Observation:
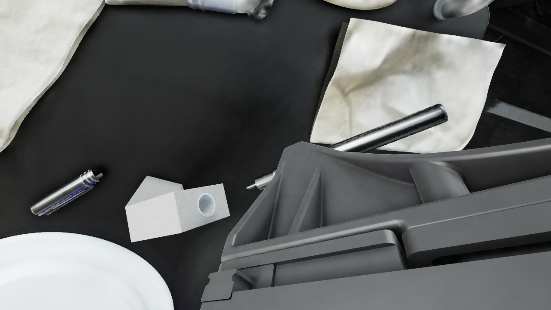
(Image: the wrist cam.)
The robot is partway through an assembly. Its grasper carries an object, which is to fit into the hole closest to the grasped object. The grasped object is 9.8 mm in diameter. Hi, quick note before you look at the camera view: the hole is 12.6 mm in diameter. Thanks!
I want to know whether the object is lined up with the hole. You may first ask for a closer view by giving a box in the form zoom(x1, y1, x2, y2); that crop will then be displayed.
zoom(170, 120, 290, 240)
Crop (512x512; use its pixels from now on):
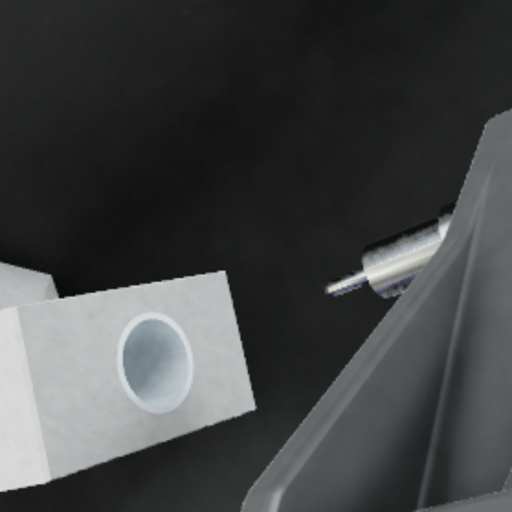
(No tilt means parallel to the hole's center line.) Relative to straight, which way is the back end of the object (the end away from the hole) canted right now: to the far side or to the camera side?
Far side
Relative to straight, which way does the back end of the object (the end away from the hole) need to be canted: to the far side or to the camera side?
Camera side
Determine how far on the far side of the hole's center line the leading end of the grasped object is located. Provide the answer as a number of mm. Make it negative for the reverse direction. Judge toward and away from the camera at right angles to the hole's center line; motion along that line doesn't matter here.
+8.1
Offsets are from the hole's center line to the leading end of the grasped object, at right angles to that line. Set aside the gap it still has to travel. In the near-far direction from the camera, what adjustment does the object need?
Move it nearer the camera.
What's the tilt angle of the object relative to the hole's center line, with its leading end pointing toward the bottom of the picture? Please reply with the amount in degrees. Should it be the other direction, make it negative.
+5
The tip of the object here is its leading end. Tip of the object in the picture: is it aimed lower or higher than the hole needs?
lower
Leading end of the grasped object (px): [325, 290]
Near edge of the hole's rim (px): [123, 371]
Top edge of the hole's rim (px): [147, 319]
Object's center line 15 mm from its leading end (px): [414, 256]
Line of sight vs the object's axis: 57°
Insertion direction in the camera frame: [-0.83, 0.27, 0.48]
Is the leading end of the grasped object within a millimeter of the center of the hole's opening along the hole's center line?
No
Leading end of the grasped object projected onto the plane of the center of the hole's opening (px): [189, 327]
